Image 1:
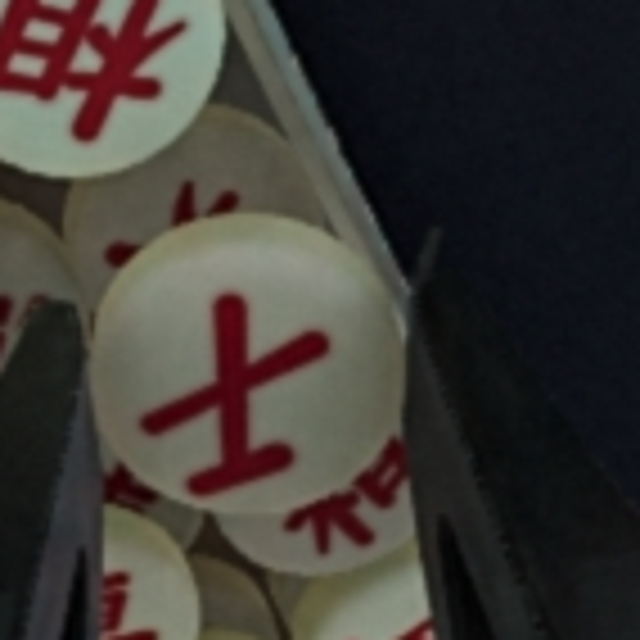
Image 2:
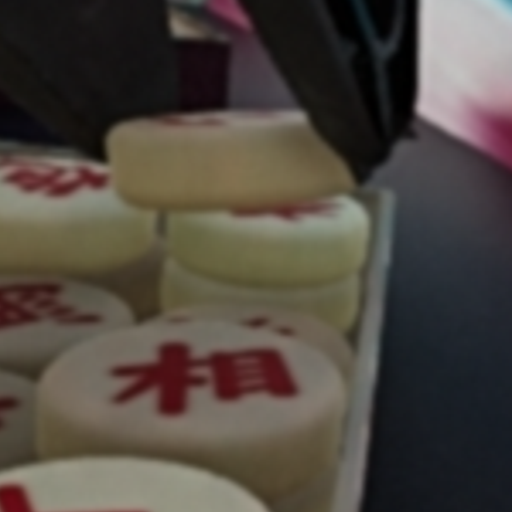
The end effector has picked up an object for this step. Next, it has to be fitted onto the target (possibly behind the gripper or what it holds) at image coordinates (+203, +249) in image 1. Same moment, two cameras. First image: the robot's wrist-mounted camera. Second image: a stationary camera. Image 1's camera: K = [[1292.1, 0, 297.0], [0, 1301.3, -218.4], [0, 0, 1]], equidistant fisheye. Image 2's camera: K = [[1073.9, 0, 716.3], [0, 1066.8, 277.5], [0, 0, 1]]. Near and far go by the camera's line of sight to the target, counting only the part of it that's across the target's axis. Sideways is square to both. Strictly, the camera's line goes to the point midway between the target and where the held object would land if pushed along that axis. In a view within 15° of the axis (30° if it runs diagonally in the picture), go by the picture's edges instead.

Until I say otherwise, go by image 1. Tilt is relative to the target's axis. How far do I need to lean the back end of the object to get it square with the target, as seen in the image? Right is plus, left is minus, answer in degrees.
11°
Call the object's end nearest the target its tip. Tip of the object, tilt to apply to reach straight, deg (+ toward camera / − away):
8°
